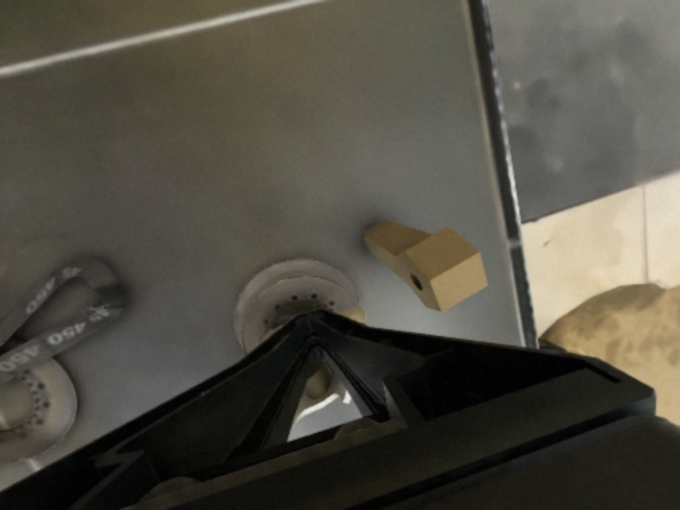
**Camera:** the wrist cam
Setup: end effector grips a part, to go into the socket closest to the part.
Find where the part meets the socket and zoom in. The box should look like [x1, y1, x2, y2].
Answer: [310, 220, 450, 360]
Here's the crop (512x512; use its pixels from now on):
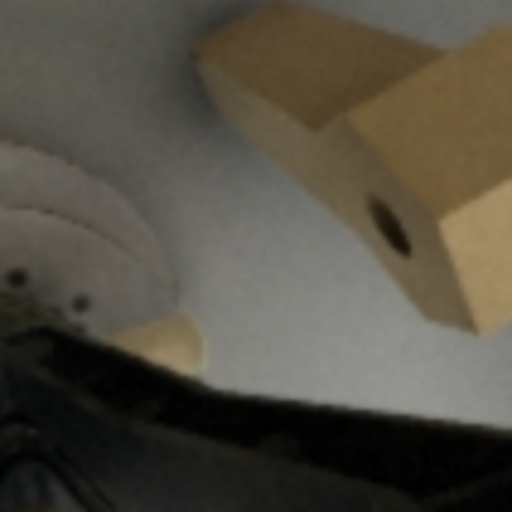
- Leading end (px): (198, 340)
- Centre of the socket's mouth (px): (387, 224)
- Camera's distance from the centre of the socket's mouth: 10.1 cm
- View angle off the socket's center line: 74°
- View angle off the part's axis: 76°
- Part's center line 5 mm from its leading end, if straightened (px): (163, 361)
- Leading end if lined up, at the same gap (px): (195, 335)
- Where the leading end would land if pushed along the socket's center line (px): (391, 229)

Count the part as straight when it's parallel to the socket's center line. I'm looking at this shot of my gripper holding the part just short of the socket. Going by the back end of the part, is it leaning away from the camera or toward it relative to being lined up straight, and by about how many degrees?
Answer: Toward the camera, 14°

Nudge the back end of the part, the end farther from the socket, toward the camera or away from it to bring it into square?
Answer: Away from it
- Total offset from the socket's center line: 0.0008 m
